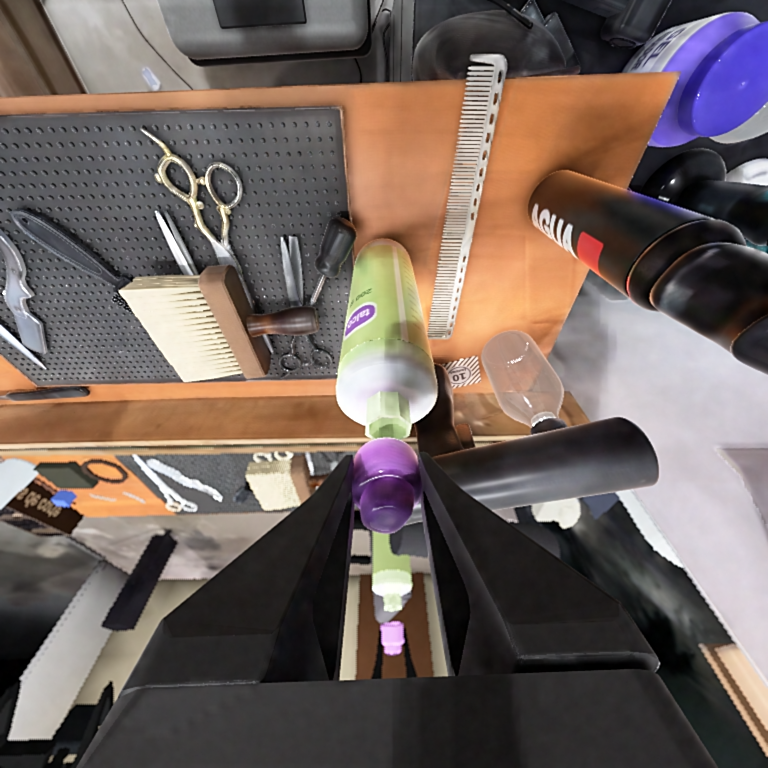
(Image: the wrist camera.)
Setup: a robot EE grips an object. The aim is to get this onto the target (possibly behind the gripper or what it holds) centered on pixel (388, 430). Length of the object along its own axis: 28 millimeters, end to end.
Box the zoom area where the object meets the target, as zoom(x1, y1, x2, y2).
zoom(280, 370, 490, 580)
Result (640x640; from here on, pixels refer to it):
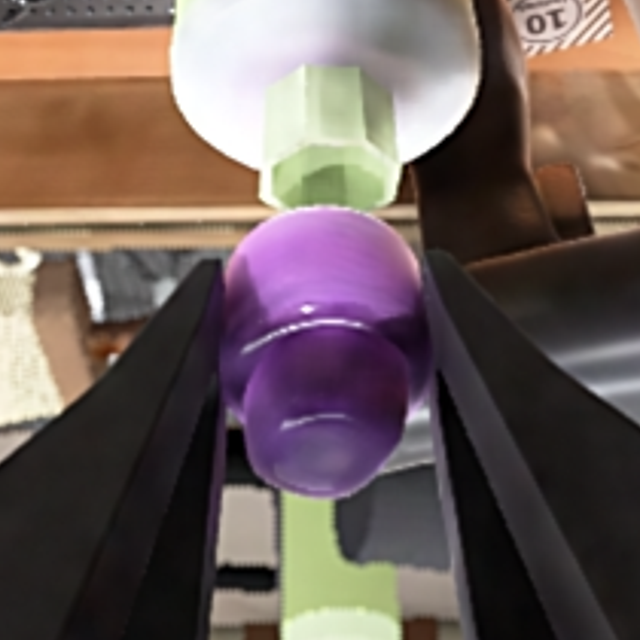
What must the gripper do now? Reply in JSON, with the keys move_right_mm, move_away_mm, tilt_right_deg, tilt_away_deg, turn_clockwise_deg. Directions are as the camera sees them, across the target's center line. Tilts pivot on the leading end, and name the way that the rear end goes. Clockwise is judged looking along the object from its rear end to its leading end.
{"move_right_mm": 1.5, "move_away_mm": -1.7, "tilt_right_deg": -1, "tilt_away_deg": 17, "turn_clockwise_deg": 0}
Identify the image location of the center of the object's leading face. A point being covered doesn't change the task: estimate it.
[321, 281]
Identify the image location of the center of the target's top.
[329, 182]
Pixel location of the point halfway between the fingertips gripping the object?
[323, 289]
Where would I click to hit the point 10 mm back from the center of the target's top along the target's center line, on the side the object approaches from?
[331, 238]
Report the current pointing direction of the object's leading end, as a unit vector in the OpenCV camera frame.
[-0.03, -0.45, 0.89]
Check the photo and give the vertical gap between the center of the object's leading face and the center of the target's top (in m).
0.0159 m
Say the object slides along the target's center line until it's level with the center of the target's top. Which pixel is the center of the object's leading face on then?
[319, 189]
